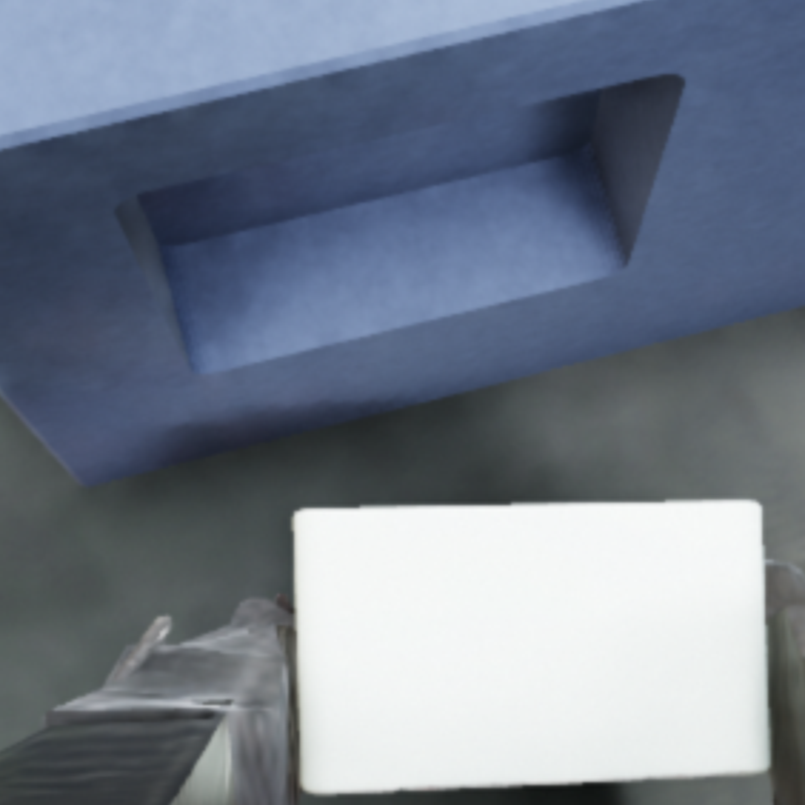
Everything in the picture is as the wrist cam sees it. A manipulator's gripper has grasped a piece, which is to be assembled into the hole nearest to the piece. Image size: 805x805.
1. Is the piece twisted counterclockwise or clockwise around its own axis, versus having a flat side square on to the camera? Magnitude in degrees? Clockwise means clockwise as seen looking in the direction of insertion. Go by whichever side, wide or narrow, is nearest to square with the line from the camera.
Clockwise, 7 deg
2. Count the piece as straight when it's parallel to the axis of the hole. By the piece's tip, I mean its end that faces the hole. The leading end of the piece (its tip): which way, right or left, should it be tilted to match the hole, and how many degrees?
Left, 14°
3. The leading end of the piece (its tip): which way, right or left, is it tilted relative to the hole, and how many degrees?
Right, 14°
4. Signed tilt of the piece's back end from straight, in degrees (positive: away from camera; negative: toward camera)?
+6°
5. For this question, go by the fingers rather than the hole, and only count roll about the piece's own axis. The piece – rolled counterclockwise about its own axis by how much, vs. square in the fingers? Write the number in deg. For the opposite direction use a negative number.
-4
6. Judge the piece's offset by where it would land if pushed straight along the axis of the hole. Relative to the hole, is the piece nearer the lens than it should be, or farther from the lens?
Farther
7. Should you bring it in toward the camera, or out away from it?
In toward the camera
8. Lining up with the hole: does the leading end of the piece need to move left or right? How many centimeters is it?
Left, 0.17 cm
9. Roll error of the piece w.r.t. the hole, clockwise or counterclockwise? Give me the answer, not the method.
Clockwise
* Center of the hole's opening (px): (409, 242)
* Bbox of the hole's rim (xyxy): [108, 63, 692, 379]
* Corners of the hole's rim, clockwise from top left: (108, 201), (692, 63), (625, 272), (193, 379)
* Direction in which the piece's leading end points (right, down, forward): [-0.03, -1.00, 0.04]
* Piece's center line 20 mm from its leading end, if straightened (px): (570, 743)
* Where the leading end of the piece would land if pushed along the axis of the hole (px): (439, 277)
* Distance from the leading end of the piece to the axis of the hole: 1.06 cm
